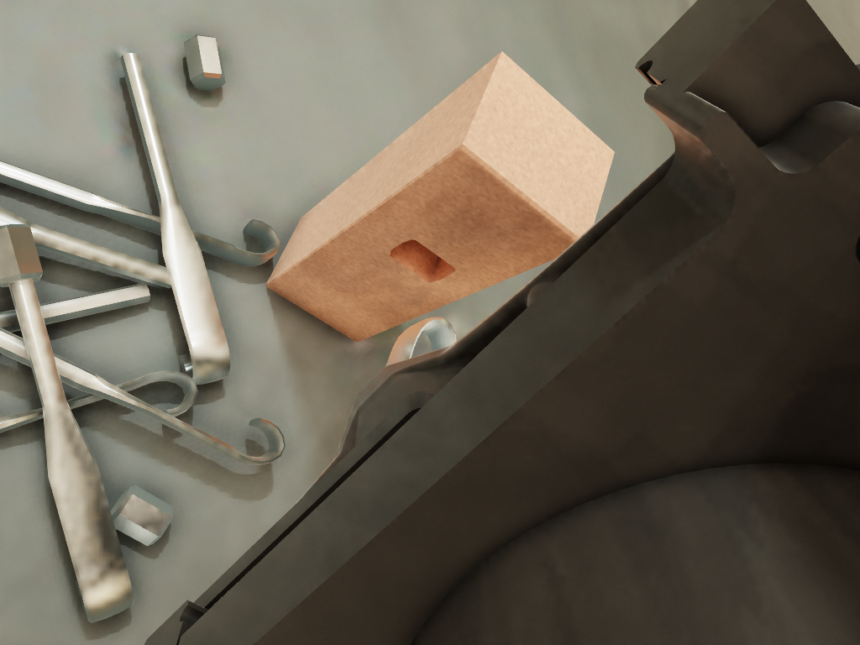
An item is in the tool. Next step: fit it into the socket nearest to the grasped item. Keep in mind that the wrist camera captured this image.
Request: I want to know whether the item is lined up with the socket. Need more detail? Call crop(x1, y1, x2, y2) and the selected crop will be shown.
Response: crop(350, 210, 520, 380)
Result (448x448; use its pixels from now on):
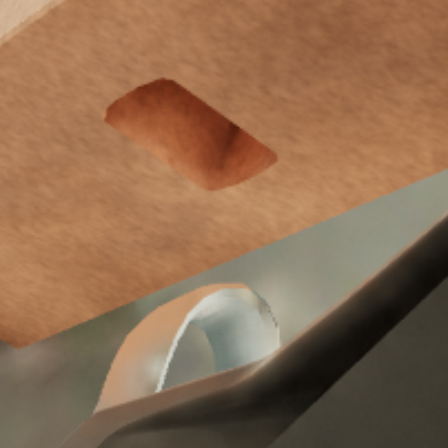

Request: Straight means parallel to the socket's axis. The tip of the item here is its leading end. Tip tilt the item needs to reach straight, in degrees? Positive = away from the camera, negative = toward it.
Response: -3.2°

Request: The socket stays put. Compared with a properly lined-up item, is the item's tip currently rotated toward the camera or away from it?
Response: The tip is rotated 3.2° away from the camera.

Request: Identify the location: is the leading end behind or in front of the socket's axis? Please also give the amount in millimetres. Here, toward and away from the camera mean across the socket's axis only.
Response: 10.3 mm behind

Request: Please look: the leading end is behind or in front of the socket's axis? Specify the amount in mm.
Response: 10.3 mm behind

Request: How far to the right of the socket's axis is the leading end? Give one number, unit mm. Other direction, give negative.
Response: 9.4

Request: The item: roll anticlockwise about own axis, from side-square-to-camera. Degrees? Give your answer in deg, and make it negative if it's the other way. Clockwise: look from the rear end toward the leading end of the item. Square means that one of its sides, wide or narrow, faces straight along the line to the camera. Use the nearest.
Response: -23.6

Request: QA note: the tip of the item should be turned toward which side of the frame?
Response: Left

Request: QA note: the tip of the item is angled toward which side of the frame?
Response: Right

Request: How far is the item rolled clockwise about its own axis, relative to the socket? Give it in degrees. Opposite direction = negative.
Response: -1.2
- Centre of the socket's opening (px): (188,136)
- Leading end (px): (229,301)
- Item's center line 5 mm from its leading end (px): (210,342)
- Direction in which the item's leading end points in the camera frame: [0.36, -0.79, 0.50]
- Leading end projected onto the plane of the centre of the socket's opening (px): (259,222)
